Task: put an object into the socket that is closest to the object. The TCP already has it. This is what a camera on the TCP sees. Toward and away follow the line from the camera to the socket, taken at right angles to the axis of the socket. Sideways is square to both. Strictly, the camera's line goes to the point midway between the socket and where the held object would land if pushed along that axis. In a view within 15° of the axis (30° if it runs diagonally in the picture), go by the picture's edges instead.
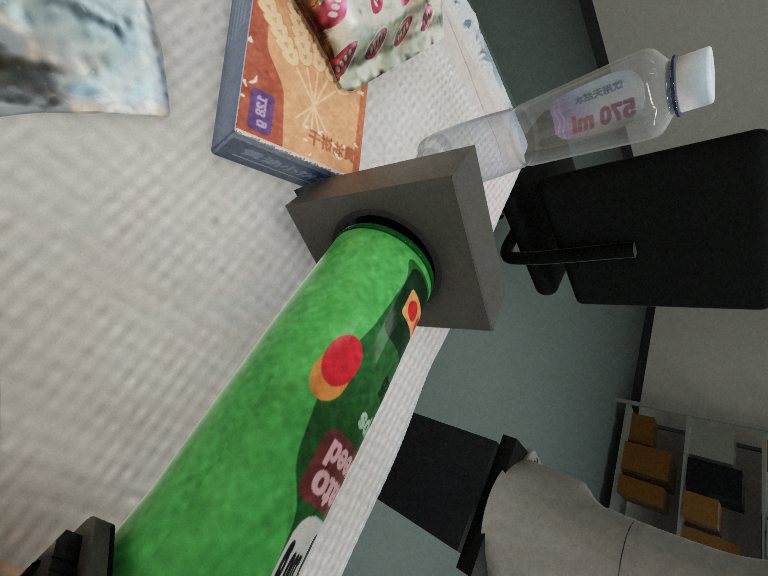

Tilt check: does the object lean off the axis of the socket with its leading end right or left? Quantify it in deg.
Left, 3 degrees

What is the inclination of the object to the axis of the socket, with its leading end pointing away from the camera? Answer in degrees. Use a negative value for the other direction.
-4

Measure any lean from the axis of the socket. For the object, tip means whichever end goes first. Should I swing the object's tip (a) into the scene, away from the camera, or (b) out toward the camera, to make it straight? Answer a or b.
a

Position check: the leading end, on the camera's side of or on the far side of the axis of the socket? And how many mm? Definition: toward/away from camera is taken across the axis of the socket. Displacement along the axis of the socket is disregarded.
Camera's side, 1.4 mm

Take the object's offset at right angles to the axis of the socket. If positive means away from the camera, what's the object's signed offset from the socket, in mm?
-1.4 mm

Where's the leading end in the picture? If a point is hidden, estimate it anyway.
(383, 267)

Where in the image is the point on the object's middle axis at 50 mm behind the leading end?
(345, 329)

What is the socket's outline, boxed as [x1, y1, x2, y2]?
[337, 215, 435, 305]

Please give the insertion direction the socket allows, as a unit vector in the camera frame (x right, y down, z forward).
[0.42, -0.62, 0.66]

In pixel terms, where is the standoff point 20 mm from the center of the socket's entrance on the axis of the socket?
(370, 283)

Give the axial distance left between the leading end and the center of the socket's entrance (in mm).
4.3 mm

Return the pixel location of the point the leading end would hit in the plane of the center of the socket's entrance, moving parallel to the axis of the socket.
(386, 263)

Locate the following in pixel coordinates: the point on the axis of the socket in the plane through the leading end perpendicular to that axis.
(381, 268)

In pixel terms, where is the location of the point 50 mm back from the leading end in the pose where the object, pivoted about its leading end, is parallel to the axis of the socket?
(342, 323)
